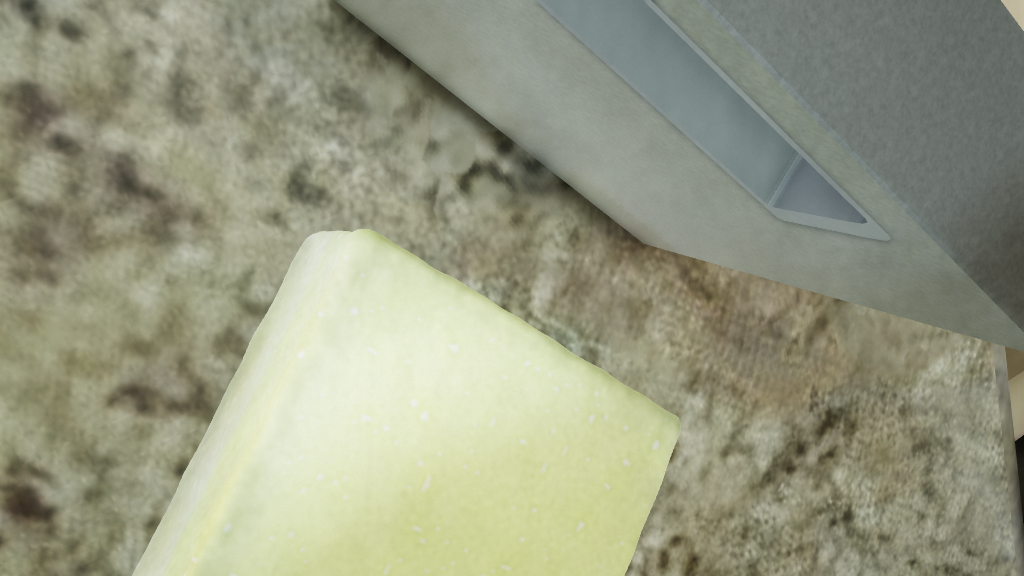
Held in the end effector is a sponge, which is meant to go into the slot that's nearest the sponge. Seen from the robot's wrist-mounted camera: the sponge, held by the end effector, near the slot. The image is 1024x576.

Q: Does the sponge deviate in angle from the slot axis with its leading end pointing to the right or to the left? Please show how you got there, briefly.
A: Leading end at x=508, y=324
30 mm back along its center line: x=432, y=498
If it were straight, that would be at x=410, y=484
The difference has a component of 25.5 px to the right
At about 6.33 px/mm, that's 25.5 / 6.33 = 4.0 mm
Its rear end leans asin(4.0 / 30) = 8° that way, so its leading end points to the left
Answer: left
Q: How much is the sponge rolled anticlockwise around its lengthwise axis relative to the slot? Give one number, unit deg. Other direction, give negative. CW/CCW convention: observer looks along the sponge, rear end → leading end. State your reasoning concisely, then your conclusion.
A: Across its leading end, its midline runs from x=335, y=223 to x=649, y=407
Matched to the slot, that would run from x=336, y=223 to x=648, y=406
So it's rolled about 1° anticlockwise
Answer: 1
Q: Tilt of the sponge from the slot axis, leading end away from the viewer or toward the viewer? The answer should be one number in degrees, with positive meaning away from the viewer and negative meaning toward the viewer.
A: 8
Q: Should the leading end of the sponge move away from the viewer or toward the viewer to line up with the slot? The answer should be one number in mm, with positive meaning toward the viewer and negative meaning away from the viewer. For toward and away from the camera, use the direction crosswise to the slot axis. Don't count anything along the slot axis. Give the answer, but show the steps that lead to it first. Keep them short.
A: Leading end at x=508, y=324, slot at x=683, y=89
Gap along the axis ≈ 41.8 mm
Pushed straight in, it lands at x=641, y=110
Its miss has a component of 40.1 px away from the viewer
Scale that way ≈ 2.06 px/mm
Offset = 40.1 / 2.06 = 19.5 mm
Answer: 19.5
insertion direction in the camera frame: [0.52, -0.85, 0.08]
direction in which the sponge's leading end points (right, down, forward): [0.40, -0.89, 0.22]
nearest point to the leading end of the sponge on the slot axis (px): x=533, y=332
